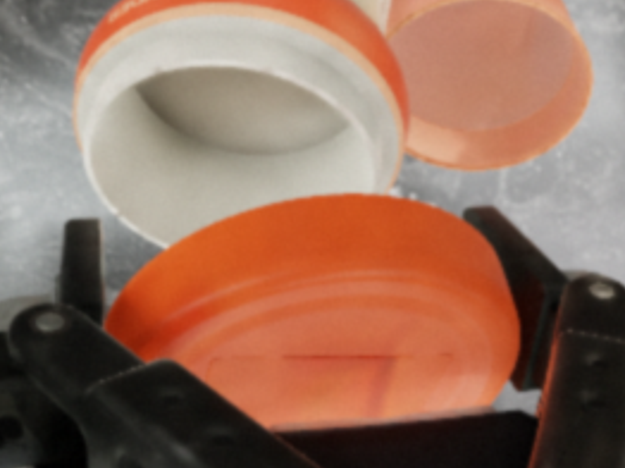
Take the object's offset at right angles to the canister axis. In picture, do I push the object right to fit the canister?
No
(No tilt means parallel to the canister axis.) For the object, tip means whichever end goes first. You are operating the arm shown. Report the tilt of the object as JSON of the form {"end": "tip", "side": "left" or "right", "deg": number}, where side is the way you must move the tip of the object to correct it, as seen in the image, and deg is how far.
{"end": "tip", "side": "right", "deg": 14.1}
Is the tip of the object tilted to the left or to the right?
The tip is tilted to the left.
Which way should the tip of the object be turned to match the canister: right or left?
Right
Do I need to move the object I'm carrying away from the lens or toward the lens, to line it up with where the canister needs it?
I need to move it away from the lens.
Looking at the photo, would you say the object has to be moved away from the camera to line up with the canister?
Yes
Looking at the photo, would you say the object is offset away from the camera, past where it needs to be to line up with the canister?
No
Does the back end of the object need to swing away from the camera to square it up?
Yes
